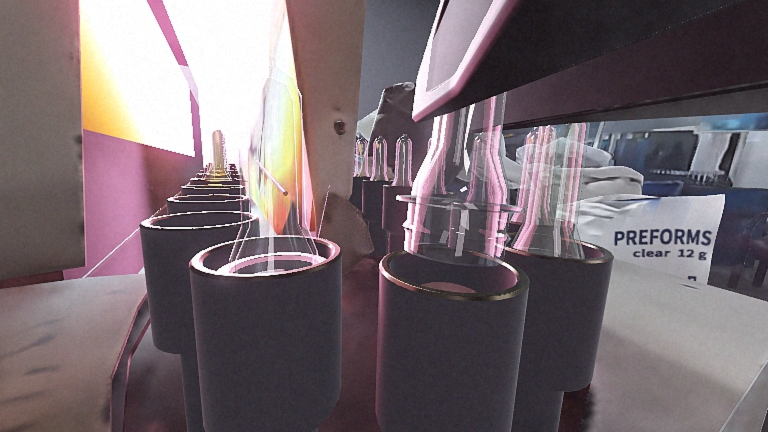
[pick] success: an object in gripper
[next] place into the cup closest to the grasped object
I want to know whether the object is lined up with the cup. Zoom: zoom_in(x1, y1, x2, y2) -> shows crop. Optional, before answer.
zoom_in(290, 80, 570, 360)
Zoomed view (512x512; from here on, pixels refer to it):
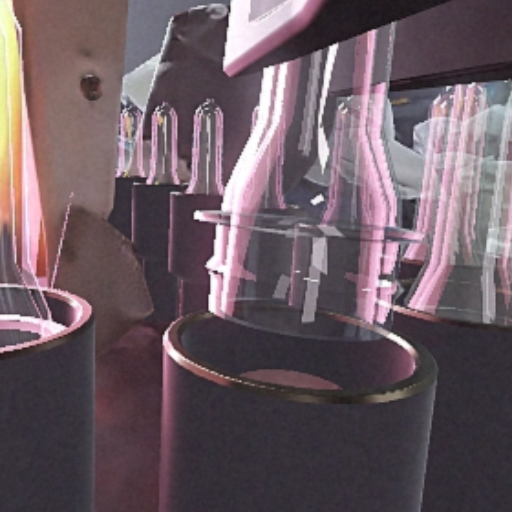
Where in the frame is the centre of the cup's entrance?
(293, 338)
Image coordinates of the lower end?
(295, 316)
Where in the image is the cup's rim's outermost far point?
(295, 308)
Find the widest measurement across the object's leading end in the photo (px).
184
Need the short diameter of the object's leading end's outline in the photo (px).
36
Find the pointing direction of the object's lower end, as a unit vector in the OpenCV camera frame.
[-0.09, 0.99, 0.09]
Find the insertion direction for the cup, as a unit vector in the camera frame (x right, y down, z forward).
[-0.03, 0.99, 0.16]
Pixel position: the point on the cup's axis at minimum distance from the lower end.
(295, 310)
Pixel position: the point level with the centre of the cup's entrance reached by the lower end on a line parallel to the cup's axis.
(293, 345)
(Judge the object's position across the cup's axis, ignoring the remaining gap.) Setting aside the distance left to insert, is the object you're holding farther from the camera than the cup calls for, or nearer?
Nearer
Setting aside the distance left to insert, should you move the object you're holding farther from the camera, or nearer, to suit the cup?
Farther
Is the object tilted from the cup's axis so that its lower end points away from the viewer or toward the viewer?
toward
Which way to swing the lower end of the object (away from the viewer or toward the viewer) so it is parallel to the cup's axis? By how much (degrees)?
5 degrees away
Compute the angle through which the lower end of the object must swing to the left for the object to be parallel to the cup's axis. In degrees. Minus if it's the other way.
-2
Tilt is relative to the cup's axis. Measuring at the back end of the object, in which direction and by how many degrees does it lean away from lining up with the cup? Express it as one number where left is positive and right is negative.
-2°
